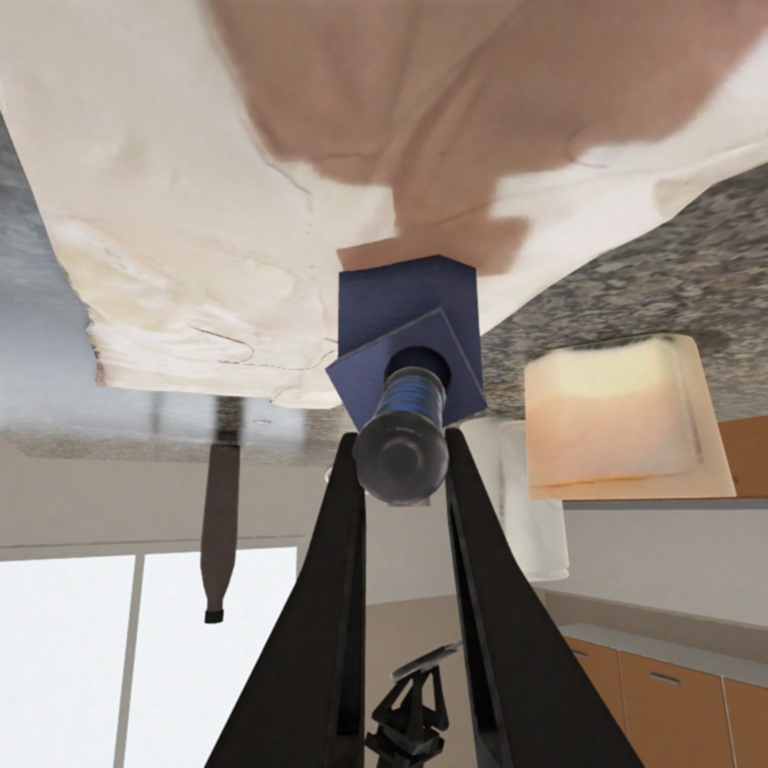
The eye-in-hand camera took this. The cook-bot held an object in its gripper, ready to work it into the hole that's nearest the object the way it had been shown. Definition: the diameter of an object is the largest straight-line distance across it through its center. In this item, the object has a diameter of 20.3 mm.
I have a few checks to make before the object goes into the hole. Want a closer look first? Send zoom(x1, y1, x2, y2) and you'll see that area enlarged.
zoom(310, 290, 530, 510)
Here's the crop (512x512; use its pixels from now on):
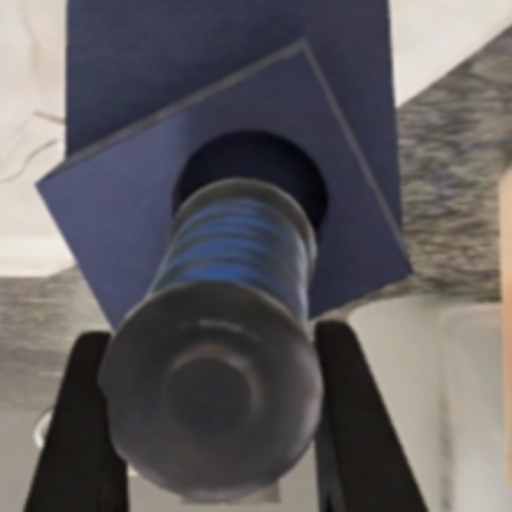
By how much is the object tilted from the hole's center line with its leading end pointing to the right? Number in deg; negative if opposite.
-1
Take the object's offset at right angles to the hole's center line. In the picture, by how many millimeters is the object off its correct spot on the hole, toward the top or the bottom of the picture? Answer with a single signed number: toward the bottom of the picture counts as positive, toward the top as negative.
+2.2 mm
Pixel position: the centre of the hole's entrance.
(249, 208)
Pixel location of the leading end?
(241, 249)
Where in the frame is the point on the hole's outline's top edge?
(250, 129)
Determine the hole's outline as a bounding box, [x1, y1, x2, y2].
[171, 129, 329, 284]
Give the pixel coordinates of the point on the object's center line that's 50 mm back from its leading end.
(214, 369)
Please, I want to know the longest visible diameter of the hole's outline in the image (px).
159 px
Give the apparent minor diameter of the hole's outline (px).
154 px
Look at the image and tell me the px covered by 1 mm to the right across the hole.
6.6
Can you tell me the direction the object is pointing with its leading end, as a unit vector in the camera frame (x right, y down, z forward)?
[0.11, -0.20, 0.97]
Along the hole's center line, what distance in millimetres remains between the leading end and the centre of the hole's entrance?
Can't tell exactly from nearly end-on: probably 14 to 33 mm. A side view would help.
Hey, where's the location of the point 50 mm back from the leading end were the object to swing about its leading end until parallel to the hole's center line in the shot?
(207, 378)
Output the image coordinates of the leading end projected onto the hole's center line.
(242, 234)
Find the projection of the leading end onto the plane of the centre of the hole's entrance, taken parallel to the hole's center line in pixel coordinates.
(248, 221)
